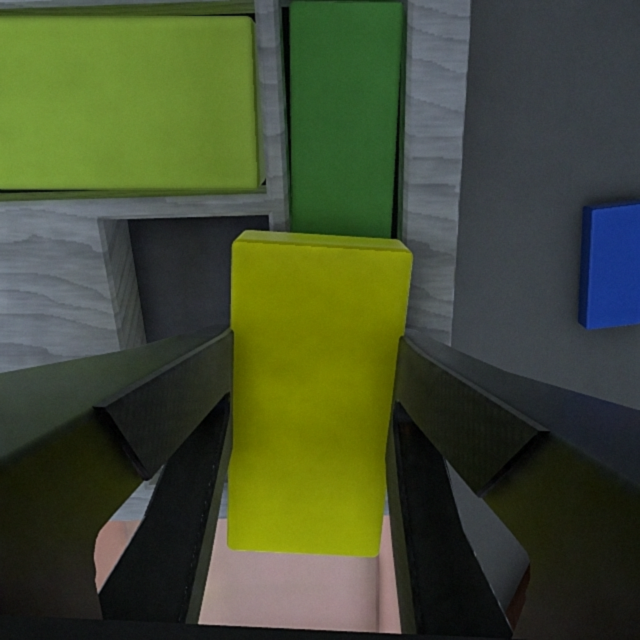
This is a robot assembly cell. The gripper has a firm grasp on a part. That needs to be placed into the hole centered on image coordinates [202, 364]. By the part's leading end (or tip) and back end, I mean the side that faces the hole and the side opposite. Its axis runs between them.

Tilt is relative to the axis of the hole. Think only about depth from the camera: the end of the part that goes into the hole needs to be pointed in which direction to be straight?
Toward the camera
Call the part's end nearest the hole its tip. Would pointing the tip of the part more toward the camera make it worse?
No
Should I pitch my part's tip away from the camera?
No.
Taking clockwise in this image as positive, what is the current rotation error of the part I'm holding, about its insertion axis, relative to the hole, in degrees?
+5°
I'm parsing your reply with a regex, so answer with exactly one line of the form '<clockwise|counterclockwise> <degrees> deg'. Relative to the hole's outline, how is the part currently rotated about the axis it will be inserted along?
clockwise 5 deg
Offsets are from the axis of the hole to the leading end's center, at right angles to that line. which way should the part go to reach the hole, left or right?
left
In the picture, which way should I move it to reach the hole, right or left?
left
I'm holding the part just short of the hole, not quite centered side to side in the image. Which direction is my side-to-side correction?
Leftward.
